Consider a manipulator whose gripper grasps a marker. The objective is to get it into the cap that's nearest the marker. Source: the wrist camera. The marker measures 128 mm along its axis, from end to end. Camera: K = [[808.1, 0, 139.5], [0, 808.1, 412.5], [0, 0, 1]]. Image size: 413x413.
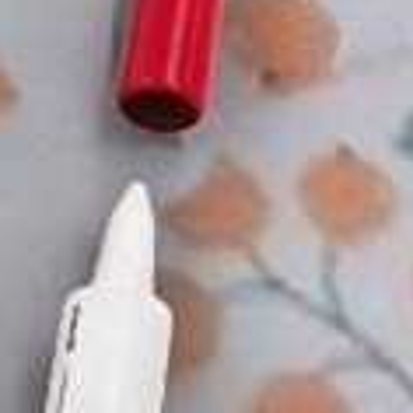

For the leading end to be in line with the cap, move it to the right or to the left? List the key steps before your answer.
Leading end at (137, 187), cap at (158, 112)
Gap along the axis ≈ 13.4 mm
Pushed straight in, it lands at (148, 117)
Its miss has a component of 9.1 px to the left
Scale that way ≈ 5.61 px/mm
Offset = 9.1 / 5.61 = 1.6 mm
=> Right

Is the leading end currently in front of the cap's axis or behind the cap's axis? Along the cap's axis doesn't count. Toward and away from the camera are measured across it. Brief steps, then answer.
Leading end at (137, 187), cap at (158, 112)
Gap along the axis ≈ 13.4 mm
Pushed straight in, it lands at (148, 117)
Its miss has a component of 6.7 px away from the viewer
Scale that way ≈ 2.83 px/mm
Offset = 6.7 / 2.83 = 2.4 mm
=> Behind

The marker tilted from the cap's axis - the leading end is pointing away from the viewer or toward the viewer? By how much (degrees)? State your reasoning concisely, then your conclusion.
If it were straight, the marker would be seen about 66° from end-on
It's seen about 51° from end-on
Its back end leans 66 - 51 = 15° toward the viewer, so its leading end points away from the viewer
=> 15° away

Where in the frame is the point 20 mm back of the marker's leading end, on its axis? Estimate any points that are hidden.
(123, 282)

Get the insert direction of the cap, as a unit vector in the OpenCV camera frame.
[0.15, -0.98, 0.14]

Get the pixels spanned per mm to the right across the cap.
5.6

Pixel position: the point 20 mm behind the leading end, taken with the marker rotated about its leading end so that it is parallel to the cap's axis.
(120, 295)
